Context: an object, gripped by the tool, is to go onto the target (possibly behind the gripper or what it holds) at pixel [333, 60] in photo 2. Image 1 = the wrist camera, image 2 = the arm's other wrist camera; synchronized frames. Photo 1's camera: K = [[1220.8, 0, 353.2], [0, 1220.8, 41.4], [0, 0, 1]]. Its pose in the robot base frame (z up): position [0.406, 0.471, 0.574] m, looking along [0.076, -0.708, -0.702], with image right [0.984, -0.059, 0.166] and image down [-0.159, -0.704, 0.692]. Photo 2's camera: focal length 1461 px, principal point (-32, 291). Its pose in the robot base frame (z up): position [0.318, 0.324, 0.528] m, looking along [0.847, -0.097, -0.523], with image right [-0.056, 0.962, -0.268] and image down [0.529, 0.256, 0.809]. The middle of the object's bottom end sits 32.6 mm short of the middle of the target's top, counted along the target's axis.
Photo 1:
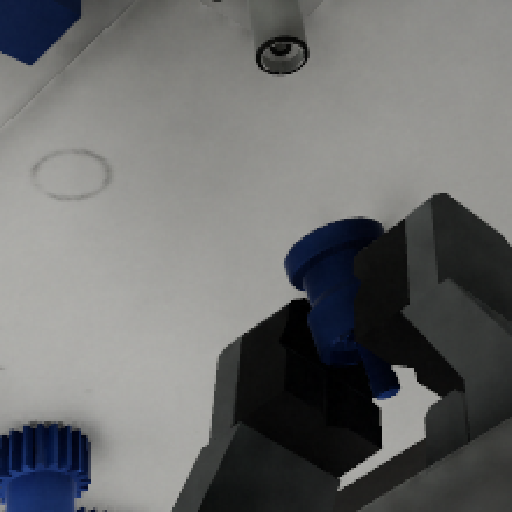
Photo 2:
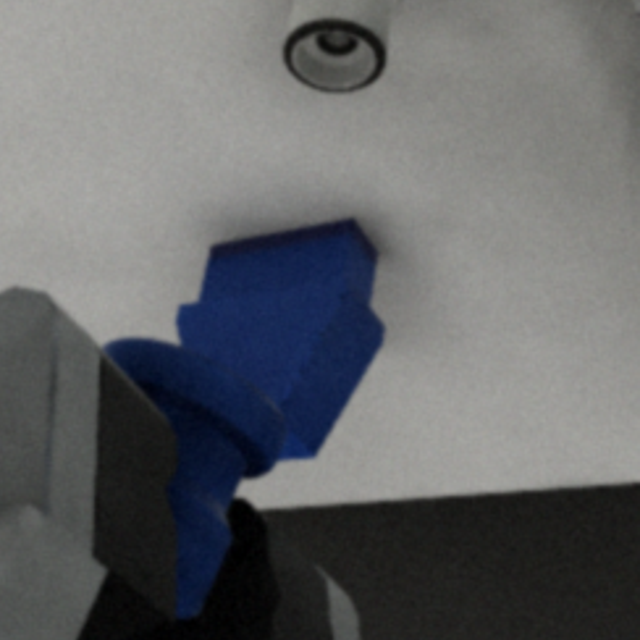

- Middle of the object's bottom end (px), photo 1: (332, 244)
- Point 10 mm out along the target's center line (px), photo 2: (316, 152)
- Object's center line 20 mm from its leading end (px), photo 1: (384, 376)
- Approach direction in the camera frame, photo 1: [-0.17, -0.69, 0.70]

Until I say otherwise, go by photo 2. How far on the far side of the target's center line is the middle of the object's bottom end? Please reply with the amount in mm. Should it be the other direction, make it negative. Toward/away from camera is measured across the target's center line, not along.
1.8

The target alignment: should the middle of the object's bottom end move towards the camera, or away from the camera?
Towards
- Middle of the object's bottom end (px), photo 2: (194, 389)
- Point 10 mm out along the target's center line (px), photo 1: (291, 104)
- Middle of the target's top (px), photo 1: (282, 57)
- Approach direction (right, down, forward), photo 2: [0.27, -0.81, 0.52]

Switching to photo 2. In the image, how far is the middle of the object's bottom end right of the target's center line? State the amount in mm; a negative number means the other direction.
-5.3

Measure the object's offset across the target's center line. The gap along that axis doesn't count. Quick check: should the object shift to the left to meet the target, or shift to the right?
It should shift to the right.
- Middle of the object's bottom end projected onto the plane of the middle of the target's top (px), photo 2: (266, 64)
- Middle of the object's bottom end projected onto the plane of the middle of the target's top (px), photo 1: (301, 77)

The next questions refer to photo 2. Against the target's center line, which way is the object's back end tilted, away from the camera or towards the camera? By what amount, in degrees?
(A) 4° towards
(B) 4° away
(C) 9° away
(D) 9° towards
C

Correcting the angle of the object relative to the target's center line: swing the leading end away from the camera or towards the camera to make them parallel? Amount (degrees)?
Away, 9°
